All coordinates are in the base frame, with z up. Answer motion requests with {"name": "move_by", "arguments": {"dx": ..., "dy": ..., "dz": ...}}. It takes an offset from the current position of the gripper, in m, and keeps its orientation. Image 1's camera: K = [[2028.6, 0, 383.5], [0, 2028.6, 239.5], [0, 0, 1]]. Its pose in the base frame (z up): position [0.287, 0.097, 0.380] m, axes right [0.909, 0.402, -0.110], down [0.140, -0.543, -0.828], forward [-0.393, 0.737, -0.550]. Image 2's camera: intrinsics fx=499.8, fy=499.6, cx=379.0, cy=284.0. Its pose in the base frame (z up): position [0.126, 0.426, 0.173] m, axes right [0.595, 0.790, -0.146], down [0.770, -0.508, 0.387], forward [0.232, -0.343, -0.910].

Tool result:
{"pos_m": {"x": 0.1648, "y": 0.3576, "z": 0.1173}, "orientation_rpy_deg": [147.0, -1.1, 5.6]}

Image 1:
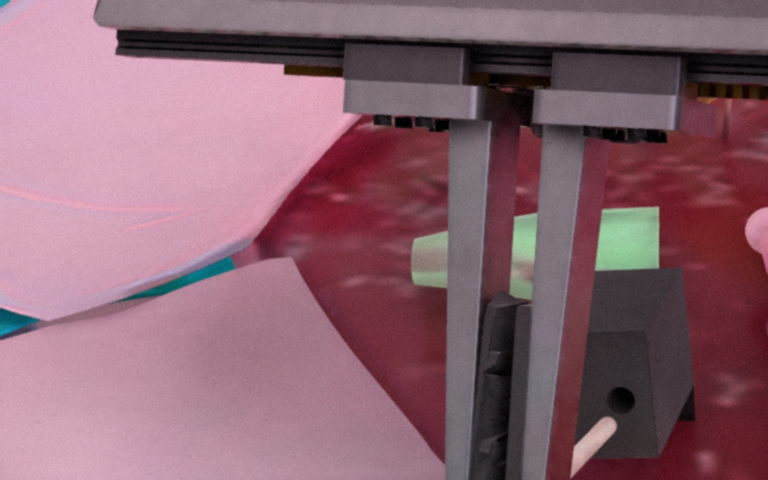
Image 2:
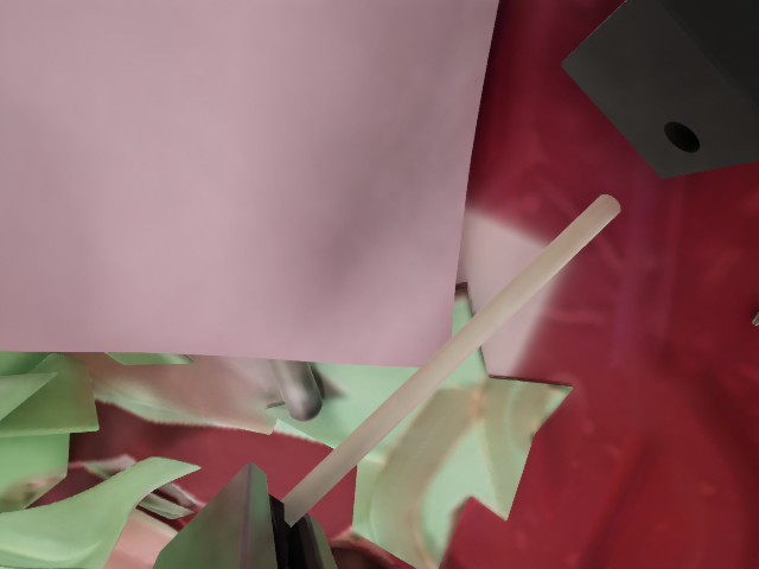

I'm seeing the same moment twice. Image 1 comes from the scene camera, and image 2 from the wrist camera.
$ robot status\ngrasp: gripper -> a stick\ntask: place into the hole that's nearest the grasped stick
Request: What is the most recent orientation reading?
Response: [147.0, -1.1, 5.6]
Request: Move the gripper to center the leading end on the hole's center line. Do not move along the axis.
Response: {"name": "move_by", "arguments": {"dx": -0.0001, "dy": 0.0001, "dz": 0.0003}}
